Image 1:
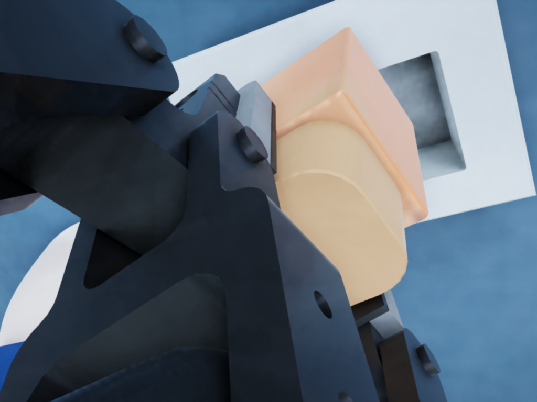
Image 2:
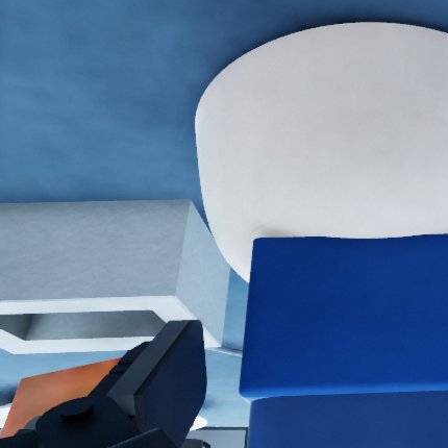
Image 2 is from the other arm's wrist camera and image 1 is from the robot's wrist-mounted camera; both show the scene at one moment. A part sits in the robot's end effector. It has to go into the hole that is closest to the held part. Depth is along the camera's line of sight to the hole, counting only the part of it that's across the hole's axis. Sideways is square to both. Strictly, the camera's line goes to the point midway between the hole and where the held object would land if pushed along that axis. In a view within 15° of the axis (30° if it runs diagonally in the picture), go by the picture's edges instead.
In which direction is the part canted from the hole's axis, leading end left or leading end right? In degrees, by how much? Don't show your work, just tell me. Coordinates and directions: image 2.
Right, 3°

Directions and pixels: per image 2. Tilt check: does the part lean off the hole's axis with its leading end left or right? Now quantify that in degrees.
Right, 3°
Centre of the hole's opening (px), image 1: (338, 145)

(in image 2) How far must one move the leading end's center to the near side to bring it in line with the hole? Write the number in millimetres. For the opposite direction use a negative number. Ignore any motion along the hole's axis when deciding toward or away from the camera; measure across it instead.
+4

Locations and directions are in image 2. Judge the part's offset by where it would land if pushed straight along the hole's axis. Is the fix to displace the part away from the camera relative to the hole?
No
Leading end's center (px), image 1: (280, 140)
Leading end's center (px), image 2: (113, 379)
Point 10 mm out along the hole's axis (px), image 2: (78, 350)
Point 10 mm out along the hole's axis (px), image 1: (336, 154)
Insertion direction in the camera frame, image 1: [0.19, -0.36, 0.91]
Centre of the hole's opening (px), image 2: (84, 326)
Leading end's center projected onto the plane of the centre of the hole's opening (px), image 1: (291, 123)
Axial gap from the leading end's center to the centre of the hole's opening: 20 mm

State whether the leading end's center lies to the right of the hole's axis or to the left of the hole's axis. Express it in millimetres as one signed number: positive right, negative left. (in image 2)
+15

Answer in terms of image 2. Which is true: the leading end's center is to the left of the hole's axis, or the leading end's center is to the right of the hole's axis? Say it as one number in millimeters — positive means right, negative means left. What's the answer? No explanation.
+15
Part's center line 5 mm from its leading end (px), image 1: (278, 149)

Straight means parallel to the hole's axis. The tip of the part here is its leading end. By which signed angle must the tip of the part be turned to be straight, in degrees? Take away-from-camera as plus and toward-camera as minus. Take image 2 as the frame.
-12°
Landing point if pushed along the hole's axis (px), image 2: (122, 332)

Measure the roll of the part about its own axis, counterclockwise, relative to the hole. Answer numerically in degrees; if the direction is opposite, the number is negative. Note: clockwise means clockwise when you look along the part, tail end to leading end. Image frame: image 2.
+15

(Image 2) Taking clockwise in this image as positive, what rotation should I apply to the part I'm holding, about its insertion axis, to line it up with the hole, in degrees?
+15°
